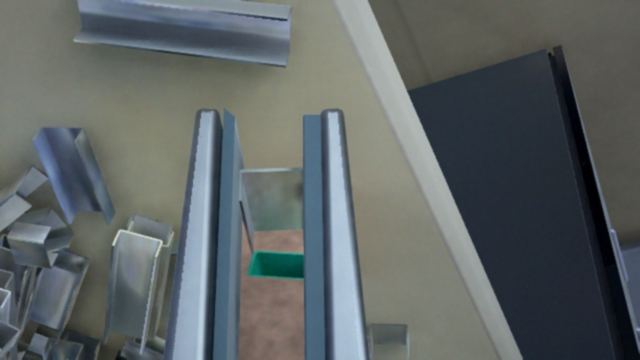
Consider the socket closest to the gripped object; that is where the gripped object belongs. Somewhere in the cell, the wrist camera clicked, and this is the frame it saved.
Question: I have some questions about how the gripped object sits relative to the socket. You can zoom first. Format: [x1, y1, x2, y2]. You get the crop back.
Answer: [70, 50, 370, 350]
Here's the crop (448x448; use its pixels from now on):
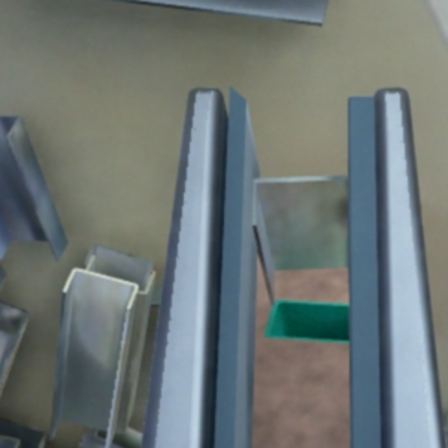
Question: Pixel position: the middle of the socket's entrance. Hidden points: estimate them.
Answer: [315, 321]
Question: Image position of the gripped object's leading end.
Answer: [311, 284]
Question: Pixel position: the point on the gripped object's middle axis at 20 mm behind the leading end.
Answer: [306, 241]
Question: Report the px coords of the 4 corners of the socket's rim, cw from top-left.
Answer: [278, 301], [359, 307], [353, 341], [269, 335]
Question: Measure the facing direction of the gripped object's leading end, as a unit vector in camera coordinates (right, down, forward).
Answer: [-0.02, 0.38, 0.93]
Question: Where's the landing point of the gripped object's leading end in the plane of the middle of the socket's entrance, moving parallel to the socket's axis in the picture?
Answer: [318, 334]
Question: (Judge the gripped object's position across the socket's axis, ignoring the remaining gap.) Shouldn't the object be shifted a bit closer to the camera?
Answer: No
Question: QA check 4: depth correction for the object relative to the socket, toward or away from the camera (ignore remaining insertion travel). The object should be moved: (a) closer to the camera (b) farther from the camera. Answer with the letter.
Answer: b
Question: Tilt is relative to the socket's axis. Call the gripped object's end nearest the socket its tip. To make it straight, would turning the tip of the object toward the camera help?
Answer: Yes
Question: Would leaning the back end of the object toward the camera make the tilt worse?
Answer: Yes
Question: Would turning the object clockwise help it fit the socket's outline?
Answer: Yes.
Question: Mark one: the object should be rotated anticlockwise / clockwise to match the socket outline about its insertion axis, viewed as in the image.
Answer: clockwise
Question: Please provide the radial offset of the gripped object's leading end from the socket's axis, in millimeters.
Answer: 2.9
